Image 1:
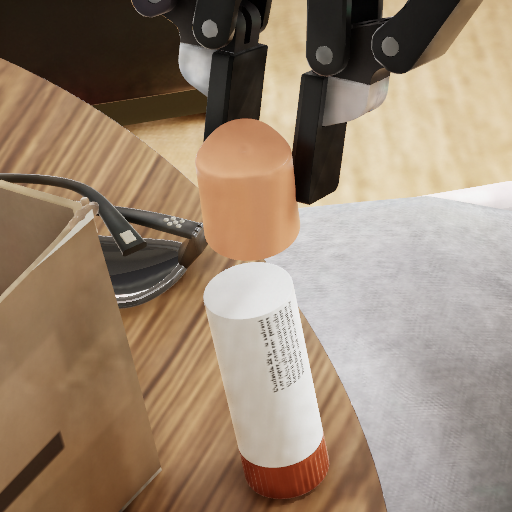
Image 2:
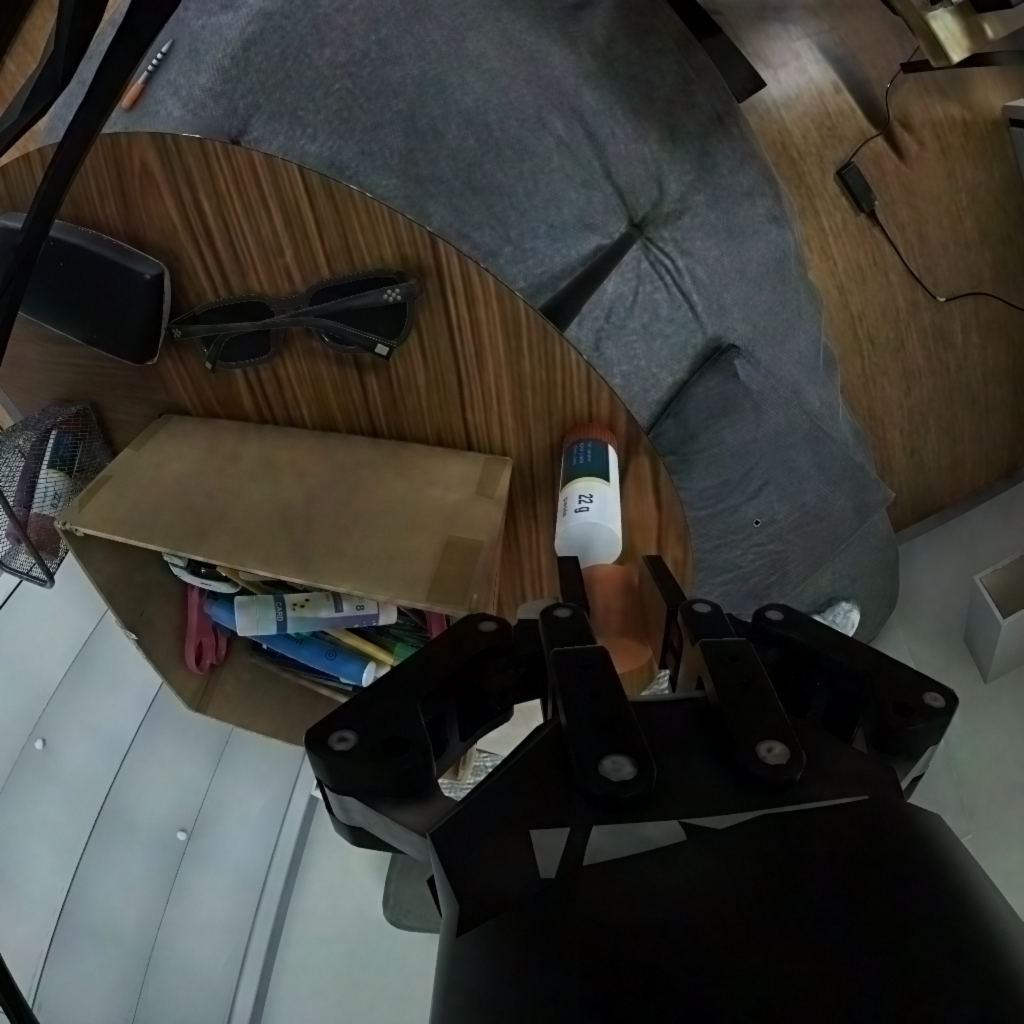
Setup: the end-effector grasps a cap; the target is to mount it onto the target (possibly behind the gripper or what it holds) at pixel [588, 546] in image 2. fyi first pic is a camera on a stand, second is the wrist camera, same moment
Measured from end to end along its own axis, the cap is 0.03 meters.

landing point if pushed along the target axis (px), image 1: (265, 289)
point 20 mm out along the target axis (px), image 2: (586, 584)
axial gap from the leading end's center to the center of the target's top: 22.6 mm
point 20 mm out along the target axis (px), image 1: (235, 236)
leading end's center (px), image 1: (252, 228)
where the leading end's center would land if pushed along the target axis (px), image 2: (601, 545)
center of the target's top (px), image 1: (247, 289)
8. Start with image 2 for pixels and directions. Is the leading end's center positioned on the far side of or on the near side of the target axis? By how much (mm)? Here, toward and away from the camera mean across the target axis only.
1.1 mm to the near side
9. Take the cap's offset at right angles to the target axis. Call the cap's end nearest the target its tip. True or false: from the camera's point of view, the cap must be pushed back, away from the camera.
True
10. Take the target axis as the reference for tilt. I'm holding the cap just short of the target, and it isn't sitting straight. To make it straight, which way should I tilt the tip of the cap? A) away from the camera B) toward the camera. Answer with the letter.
A
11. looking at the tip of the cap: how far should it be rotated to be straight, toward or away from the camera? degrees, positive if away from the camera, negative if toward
+3°
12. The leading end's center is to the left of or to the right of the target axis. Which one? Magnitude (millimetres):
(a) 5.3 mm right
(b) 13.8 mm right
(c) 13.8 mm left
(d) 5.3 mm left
a
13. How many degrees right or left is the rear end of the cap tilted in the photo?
6° right.
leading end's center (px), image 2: (601, 588)
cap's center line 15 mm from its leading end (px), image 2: (605, 622)
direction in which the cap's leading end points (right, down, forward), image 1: [0.09, 0.74, 0.67]
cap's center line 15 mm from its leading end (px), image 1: (247, 189)
